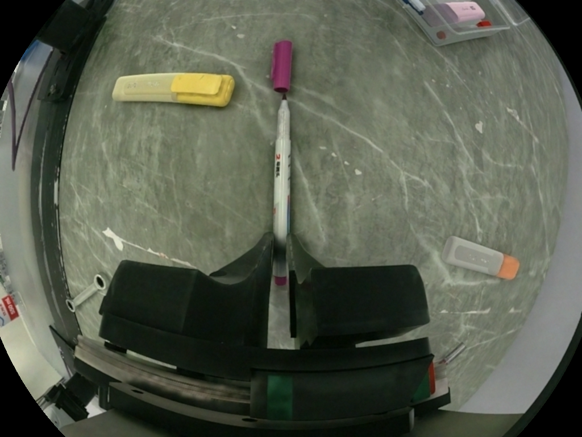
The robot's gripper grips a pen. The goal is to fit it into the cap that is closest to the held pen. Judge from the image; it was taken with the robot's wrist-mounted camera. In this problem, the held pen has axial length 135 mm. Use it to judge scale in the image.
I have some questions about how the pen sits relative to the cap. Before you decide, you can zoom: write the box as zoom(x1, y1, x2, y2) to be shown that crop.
zoom(230, 70, 330, 170)
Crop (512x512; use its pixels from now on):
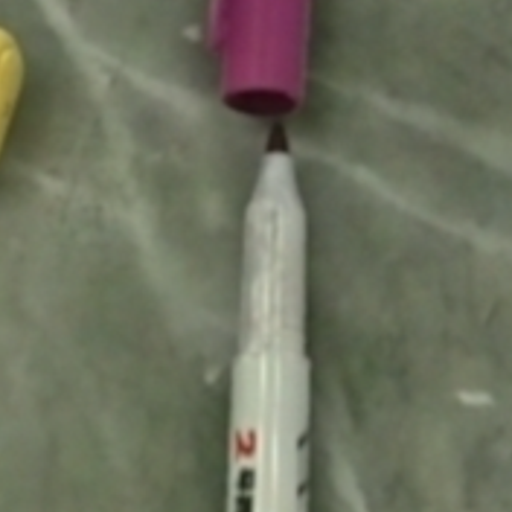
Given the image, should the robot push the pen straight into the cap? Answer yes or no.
No. Tilt the pen's tail end 4° further from the camera, pivoting on its leading end. Move the pen 2.4 mm to the left and 4.4 mm nearer to the camera. Then slide it straight in.
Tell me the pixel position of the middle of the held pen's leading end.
(278, 124)
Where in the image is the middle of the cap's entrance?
(262, 102)
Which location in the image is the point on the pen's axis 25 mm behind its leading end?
(273, 288)
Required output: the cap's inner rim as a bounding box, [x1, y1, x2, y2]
[227, 89, 296, 115]
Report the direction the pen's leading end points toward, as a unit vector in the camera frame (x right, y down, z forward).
[0.02, -0.99, -0.12]
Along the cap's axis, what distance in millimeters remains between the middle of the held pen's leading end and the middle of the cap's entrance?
1.4 mm
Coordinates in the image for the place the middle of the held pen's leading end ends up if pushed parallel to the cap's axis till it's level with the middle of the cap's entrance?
(278, 115)
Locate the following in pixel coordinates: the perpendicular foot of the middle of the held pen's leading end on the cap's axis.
(261, 111)
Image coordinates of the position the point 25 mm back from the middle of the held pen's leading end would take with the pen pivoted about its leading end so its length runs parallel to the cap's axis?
(269, 291)
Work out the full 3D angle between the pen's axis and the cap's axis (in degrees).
4
